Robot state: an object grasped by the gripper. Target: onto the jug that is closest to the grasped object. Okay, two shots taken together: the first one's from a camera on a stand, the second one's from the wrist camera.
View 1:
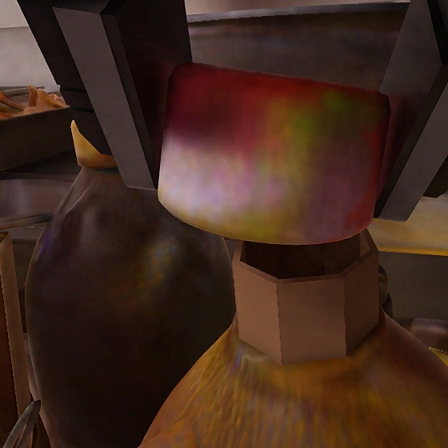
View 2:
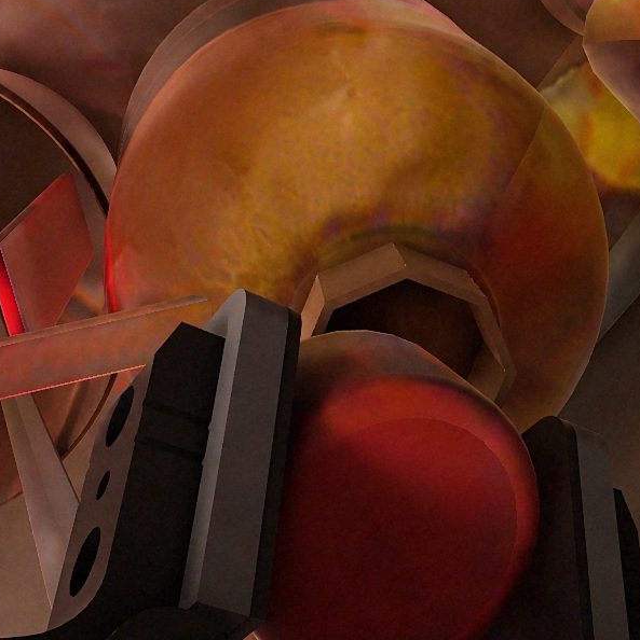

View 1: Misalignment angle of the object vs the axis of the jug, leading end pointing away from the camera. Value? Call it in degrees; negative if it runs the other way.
-4
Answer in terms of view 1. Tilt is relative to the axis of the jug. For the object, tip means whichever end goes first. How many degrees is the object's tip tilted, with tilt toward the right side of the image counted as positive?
-12°
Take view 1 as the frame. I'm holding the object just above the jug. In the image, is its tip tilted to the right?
No
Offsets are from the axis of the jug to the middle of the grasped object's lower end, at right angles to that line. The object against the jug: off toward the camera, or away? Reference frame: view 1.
toward the camera
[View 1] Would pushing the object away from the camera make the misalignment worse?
No
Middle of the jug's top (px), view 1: [304, 241]
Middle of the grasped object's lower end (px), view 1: [267, 205]
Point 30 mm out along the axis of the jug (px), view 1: [296, 96]
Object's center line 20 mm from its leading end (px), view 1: [284, 89]
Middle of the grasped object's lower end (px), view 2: [340, 467]
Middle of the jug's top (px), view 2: [406, 378]
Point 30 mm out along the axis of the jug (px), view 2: [441, 461]
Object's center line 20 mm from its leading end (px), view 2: [394, 534]
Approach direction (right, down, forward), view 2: [-0.19, -0.18, 0.96]
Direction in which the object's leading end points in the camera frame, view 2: [-0.40, -0.19, 0.90]
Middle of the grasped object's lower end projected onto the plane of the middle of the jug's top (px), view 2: [333, 431]
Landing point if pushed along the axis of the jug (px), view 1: [273, 272]
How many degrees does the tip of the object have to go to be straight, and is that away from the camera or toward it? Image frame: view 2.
4°, away from the camera
